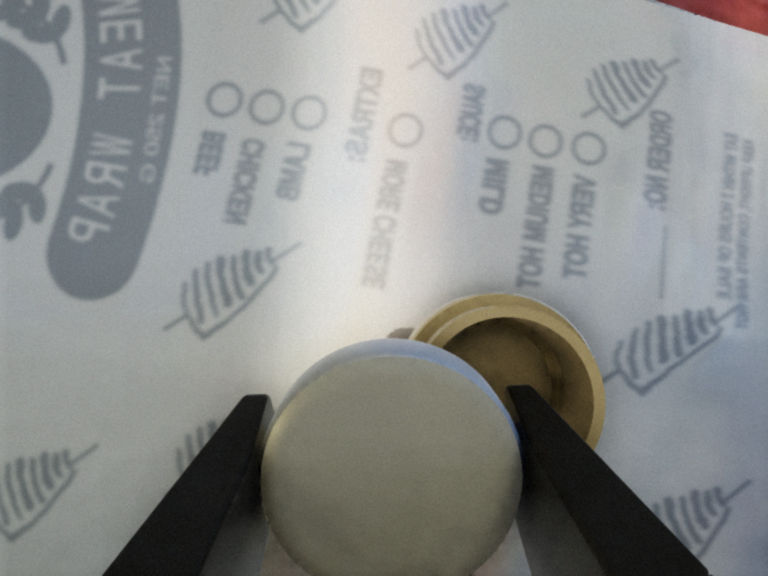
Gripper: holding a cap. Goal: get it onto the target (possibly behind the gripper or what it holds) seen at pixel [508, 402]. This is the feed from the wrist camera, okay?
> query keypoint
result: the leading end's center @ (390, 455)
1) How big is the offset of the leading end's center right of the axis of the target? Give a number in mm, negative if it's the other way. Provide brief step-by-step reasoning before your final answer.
Leading end at (390, 455), target at (508, 402)
Gap along the axis ≈ 5.7 mm
Pushed straight on, it lands at (390, 445)
Its miss has a component of 118.0 px left
Scale that way ≈ 5.76 px/mm
Offset = 118.0 / 5.76 = 20.5 mm
=> -20.5
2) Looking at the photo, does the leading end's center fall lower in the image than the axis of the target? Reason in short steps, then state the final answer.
Leading end at (390, 455), target at (508, 402)
Gap along the axis ≈ 5.7 mm
Pushed straight on, it lands at (390, 445)
Its miss has a component of 43.7 px down in the image
Scale that way ≈ 5.82 px/mm
Offset = 43.7 / 5.82 = 7.5 mm
=> yes
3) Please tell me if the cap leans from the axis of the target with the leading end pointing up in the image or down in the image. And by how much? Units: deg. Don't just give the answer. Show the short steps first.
Leading end at (390, 455)
10 mm back along its center line: (392, 490)
If it were straight, that would be at (390, 477)
The difference has a component of 13.6 px down in the image
At about 7.21 px/mm, that's 13.6 / 7.21 = 1.9 mm
Its tail end leans asin(1.9 / 10) = 11° that way, so its leading end points up in the image
=> up, 11°
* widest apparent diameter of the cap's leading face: 243 px
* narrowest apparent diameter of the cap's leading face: 227 px
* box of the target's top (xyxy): [411, 305, 605, 500]
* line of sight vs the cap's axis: 28°
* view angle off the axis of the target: 17°
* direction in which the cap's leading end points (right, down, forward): [-0.02, -0.15, 0.99]
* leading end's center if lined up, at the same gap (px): (516, 409)
